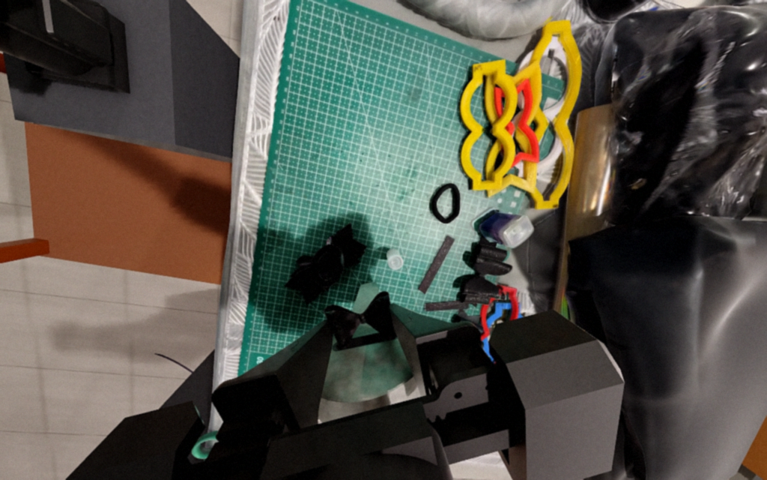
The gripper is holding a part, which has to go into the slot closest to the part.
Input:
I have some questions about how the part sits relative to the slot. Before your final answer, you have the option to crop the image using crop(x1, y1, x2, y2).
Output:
crop(270, 280, 400, 410)
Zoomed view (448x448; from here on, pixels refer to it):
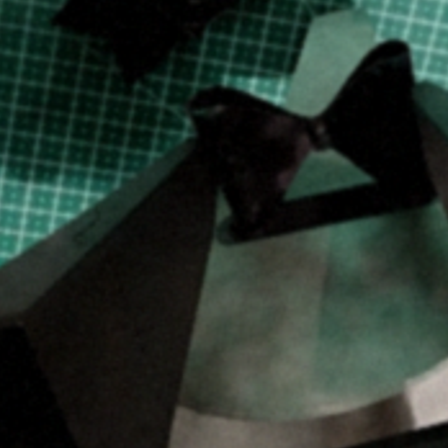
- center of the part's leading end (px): (333, 201)
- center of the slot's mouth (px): (335, 207)
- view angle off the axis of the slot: 54.1°
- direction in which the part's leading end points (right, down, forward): [0.20, 0.93, 0.30]
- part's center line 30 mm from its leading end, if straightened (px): (303, 82)
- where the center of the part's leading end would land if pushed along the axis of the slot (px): (334, 207)
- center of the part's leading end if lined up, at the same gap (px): (333, 201)
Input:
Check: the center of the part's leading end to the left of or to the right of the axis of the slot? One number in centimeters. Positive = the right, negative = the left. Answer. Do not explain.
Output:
0.00
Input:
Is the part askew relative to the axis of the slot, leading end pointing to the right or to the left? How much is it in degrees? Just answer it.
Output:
right, 1.0°
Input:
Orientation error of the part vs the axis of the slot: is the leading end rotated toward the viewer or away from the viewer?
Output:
away
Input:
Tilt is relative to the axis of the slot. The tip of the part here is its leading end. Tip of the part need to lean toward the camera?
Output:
Yes
